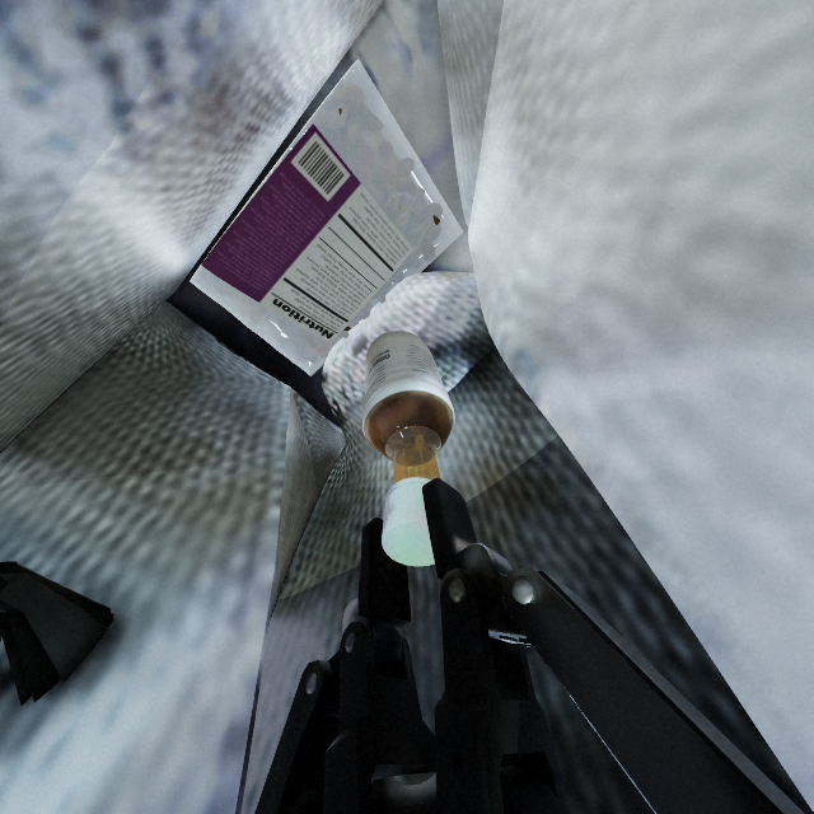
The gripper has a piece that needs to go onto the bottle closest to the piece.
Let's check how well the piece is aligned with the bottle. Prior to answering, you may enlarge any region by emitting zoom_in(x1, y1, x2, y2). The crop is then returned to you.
zoom_in(360, 440, 500, 580)
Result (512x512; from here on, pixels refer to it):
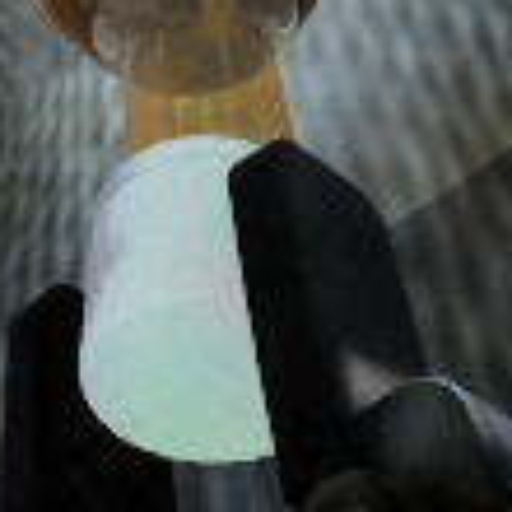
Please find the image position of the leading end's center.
[206, 220]
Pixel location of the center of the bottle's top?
[218, 184]
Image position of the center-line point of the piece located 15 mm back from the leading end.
[210, 319]
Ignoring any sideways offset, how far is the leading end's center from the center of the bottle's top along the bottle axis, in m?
0.0084 m
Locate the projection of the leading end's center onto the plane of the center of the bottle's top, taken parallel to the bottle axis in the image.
[199, 168]
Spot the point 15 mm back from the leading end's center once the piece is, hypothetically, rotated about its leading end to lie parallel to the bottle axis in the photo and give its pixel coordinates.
[220, 326]
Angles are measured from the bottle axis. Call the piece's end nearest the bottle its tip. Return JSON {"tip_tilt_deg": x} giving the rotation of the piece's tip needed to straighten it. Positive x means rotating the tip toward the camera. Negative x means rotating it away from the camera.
{"tip_tilt_deg": 5.8}
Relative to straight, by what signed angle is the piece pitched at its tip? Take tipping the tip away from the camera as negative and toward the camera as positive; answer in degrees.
-5.8°
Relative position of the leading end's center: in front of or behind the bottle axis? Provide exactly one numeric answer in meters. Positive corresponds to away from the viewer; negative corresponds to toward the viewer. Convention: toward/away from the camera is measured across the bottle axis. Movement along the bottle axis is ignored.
-0.0039
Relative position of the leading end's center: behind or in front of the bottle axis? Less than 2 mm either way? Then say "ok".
in front
